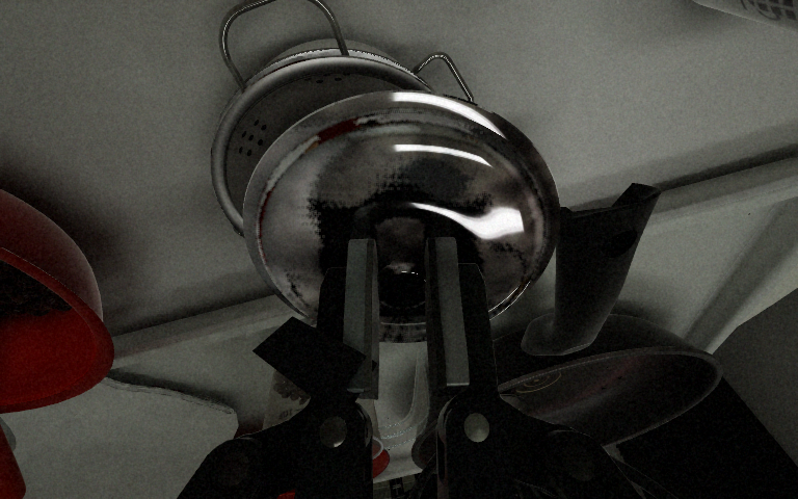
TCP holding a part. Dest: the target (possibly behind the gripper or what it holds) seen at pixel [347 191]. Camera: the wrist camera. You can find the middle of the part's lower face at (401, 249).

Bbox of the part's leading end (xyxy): [243, 88, 559, 339]
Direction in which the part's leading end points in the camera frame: [-0.01, -0.65, 0.76]
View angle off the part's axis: 40°
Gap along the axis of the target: 40.6 mm
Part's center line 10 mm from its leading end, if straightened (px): (407, 272)
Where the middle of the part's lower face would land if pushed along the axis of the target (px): (386, 178)
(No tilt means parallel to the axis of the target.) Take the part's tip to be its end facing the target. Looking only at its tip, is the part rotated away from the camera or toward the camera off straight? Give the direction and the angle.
Away from the camera, 5°
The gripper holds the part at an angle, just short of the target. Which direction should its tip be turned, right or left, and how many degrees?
Left, 8 degrees
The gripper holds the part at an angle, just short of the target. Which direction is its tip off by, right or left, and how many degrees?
Right, 8 degrees
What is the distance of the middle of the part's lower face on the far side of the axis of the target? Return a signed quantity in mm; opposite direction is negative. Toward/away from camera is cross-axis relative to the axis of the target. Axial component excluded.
-3.8
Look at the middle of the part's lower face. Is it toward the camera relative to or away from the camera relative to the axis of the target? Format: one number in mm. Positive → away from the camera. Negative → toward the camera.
-3.8
